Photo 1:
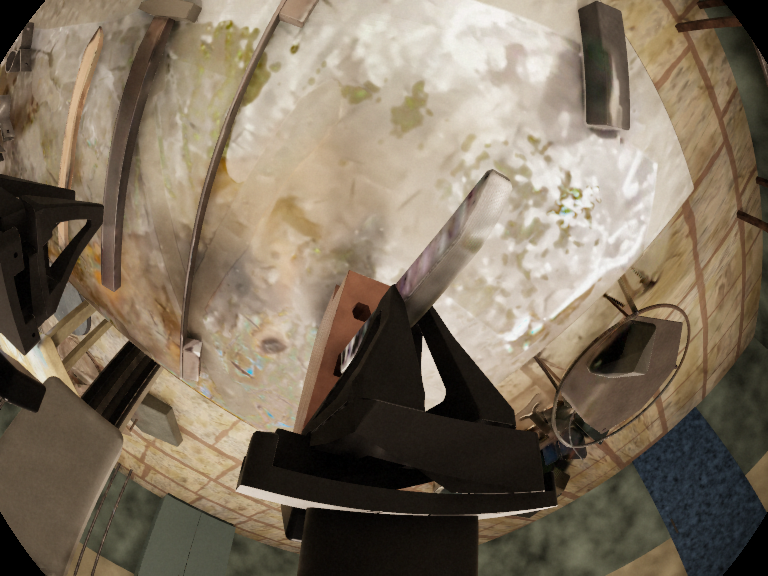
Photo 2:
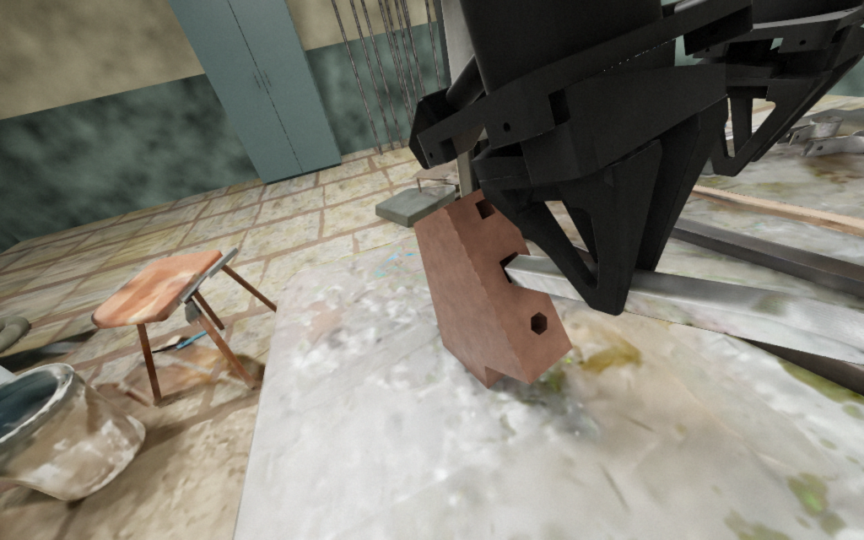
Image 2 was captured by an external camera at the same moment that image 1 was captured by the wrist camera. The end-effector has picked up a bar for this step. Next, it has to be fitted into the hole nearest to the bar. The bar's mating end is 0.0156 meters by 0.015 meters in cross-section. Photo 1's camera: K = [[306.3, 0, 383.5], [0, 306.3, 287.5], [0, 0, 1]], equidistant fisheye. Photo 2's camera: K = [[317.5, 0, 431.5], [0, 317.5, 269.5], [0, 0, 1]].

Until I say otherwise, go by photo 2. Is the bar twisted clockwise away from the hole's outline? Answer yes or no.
No
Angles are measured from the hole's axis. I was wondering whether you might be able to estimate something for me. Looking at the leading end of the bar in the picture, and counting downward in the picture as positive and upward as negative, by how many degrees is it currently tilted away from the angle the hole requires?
-10°
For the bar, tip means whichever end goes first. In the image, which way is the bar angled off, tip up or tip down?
Tip up
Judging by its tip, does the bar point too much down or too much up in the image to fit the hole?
up
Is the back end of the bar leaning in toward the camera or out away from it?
away
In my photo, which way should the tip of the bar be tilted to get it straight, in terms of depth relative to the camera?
Away from the camera
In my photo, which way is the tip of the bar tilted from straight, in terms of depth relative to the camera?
Toward the camera
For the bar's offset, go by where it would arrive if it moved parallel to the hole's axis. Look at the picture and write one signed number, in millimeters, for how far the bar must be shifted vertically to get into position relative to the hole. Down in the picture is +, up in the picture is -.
-2 mm
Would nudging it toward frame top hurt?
No
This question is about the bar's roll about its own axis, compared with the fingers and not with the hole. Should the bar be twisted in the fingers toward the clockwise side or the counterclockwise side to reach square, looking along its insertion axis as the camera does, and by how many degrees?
the clockwise side, 10 degrees
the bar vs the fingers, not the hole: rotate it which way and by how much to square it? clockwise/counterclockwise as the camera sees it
clockwise, 10°
